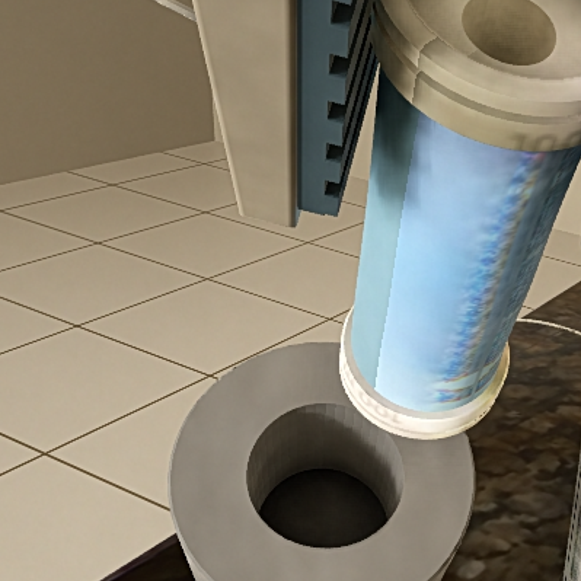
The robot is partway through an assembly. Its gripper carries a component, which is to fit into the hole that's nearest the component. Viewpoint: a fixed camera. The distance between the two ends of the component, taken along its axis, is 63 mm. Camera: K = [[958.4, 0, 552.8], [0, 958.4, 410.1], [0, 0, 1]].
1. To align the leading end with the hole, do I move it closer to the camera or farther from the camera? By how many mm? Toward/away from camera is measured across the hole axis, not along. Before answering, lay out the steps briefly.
Leading end at (422, 366), hole at (327, 473)
Gap along the axis ≈ 30.8 mm
Pushed straight in, it lands at (399, 453)
Its miss has a component of 30.3 px farther from the camera
Scale that way ≈ 6.15 px/mm
Offset = 30.3 / 6.15 = 4.9 mm
Answer: closer, 4.9 mm
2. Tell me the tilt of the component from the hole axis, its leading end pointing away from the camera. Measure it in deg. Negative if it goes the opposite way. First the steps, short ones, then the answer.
If it were straight, the component would be seen about 27° from end-on
It's seen about 27° from end-on
Its back end leans 27 - 27 = 0°
Answer: 0
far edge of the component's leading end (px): (432, 297)
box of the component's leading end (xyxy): [339, 297, 500, 440]
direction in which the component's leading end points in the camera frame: [-0.23, 0.40, 0.88]
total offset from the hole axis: 11.3 mm
